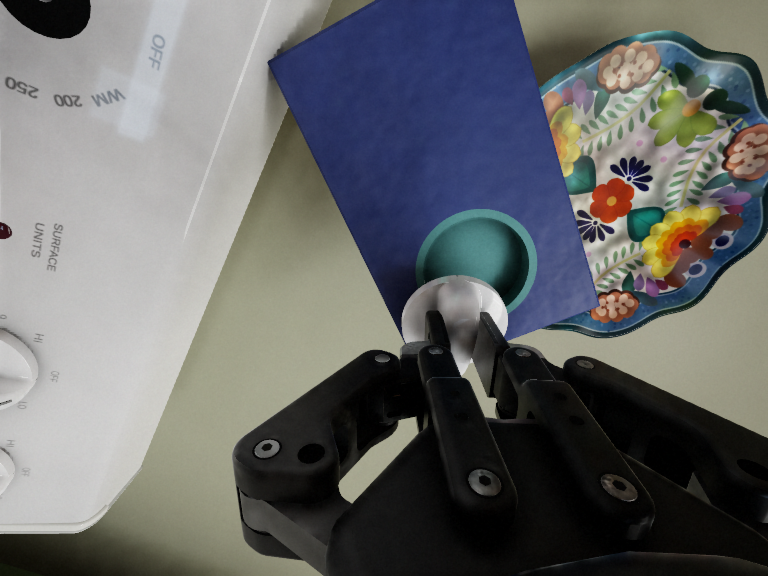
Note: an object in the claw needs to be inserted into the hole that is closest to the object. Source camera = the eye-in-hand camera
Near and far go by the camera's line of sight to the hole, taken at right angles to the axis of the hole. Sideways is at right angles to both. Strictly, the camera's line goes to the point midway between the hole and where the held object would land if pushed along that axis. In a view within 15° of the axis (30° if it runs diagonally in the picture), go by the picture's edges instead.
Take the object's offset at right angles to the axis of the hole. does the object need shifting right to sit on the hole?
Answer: yes
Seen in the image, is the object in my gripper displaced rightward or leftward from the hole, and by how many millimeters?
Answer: Leftward, 21.4 mm
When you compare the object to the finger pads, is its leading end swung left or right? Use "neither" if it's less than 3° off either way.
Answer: neither
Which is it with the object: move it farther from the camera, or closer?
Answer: Move it closer to the camera, 14.4 mm.
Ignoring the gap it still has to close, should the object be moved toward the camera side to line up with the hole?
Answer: Yes
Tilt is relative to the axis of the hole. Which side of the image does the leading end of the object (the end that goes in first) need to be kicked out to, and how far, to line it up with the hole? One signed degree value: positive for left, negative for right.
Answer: 5°
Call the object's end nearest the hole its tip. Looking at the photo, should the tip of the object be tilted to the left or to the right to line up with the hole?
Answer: To the left.
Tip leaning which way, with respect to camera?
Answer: Toward the camera.
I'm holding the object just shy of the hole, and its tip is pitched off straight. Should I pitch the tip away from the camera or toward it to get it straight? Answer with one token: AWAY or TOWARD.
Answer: AWAY
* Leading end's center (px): (452, 320)
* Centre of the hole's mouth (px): (475, 270)
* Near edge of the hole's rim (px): (452, 224)
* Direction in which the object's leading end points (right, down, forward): [0.01, -0.50, 0.87]
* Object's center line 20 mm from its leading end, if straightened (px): (459, 339)
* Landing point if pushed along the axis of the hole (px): (449, 312)
